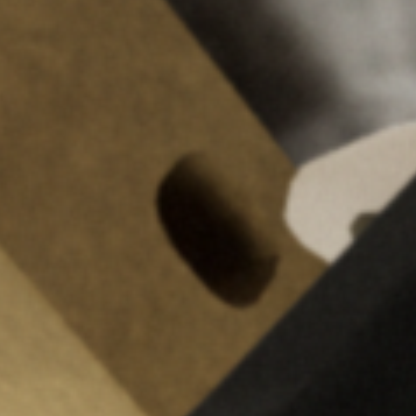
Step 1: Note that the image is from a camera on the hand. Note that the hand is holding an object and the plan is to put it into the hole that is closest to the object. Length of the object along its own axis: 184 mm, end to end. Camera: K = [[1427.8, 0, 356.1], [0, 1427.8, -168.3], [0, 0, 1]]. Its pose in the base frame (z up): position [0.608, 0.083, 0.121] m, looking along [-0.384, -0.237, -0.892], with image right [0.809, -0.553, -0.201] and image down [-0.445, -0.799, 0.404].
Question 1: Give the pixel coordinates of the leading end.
[304, 221]
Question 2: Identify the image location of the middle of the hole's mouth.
[219, 229]
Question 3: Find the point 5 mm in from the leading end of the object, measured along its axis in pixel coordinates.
[348, 214]
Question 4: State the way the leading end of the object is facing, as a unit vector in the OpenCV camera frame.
[-0.70, 0.28, 0.66]
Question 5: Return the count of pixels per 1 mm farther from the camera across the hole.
9.0
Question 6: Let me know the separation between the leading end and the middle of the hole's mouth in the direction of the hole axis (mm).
16.8 mm
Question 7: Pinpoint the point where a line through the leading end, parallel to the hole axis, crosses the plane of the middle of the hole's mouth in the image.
[175, 238]
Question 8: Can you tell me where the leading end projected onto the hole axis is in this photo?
[348, 211]
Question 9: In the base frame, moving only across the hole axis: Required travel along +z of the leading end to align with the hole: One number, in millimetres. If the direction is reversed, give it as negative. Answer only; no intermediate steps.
-3.7
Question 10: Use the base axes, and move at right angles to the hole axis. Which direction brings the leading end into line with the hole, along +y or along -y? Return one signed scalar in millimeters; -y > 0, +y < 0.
2.9
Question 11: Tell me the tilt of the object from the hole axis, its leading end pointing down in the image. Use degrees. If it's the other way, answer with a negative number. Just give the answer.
1
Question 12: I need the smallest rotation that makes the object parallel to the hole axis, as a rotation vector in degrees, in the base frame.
[0, -2, 0]
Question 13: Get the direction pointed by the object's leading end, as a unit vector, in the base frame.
[-0.94, 0.00, -0.33]
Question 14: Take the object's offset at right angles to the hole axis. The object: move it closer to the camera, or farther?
Farther
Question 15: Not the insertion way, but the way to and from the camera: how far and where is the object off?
4.9 mm too close to the camera
